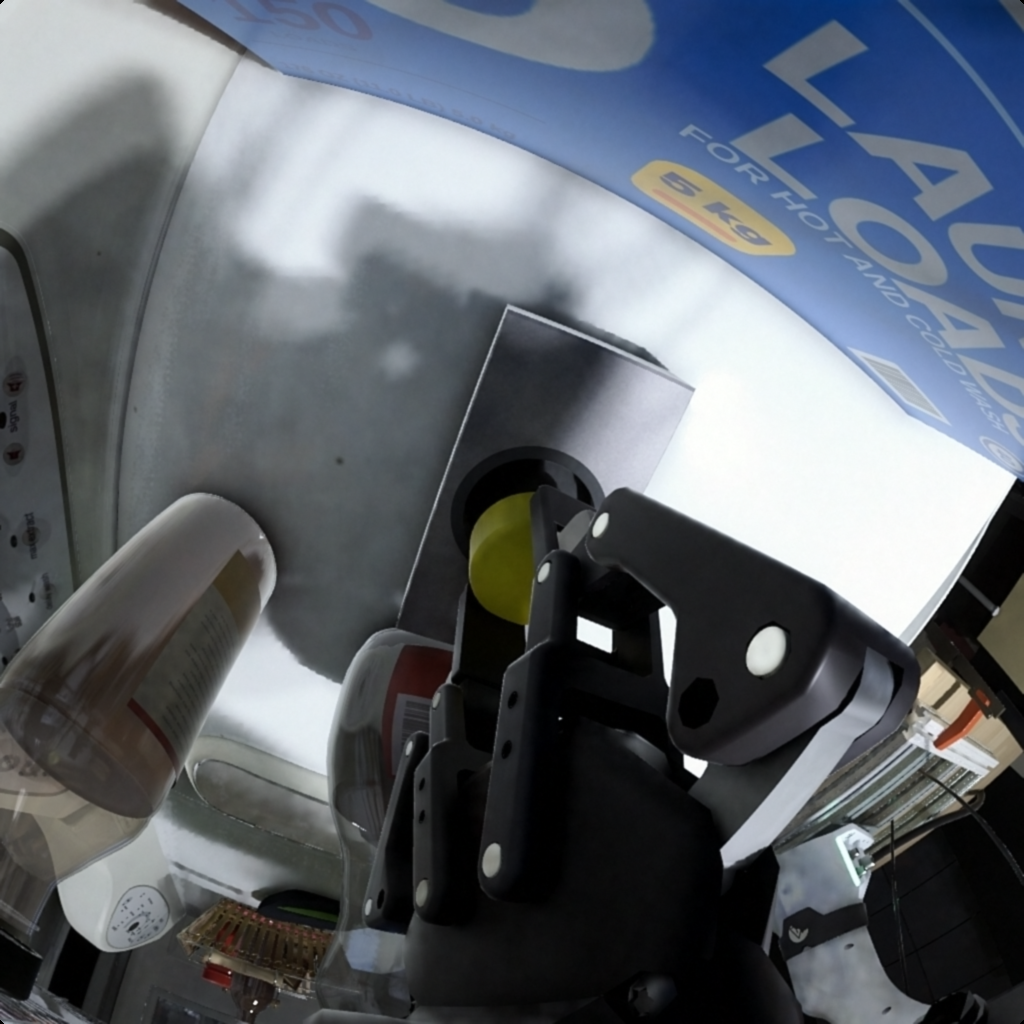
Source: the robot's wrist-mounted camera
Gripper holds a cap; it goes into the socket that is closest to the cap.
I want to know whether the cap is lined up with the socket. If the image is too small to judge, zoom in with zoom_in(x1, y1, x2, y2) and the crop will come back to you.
zoom_in(410, 380, 680, 650)
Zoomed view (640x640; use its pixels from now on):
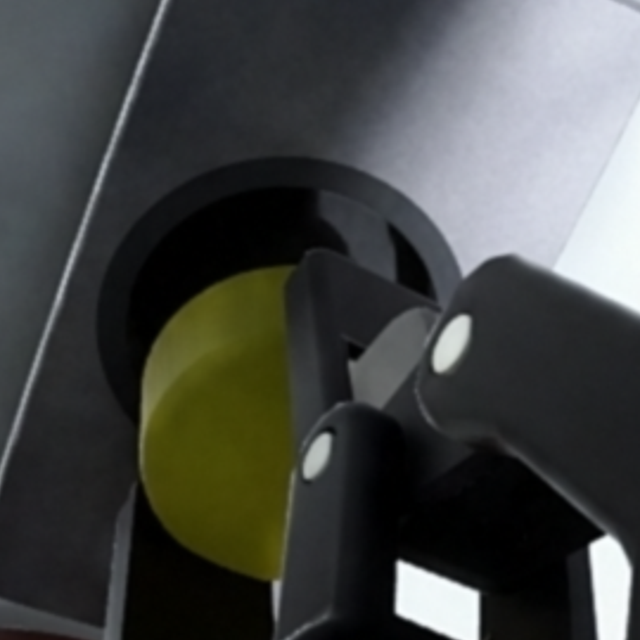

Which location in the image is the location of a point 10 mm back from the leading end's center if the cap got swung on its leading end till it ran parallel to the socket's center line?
[291, 434]

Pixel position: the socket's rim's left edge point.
[126, 347]

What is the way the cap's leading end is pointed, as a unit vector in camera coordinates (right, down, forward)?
[-0.03, -0.49, 0.87]

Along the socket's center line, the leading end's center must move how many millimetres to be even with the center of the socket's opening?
5.4 mm

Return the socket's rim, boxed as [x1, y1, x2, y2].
[125, 186, 438, 464]

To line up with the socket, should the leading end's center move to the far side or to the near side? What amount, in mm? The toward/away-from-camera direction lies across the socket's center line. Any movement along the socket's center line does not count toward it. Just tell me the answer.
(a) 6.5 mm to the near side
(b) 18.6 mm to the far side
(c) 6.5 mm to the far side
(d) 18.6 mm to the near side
a

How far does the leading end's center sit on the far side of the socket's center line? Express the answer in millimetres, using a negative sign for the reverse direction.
6.5

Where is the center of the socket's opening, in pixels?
[283, 334]

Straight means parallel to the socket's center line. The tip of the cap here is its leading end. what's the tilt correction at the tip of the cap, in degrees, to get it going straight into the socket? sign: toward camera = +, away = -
-2°

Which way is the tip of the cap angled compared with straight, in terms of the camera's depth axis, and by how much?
Toward the camera, 2°

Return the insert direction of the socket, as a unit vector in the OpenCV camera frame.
[-0.01, -0.46, 0.89]

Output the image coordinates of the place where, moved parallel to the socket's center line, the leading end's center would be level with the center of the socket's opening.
[286, 374]

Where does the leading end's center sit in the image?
[287, 394]
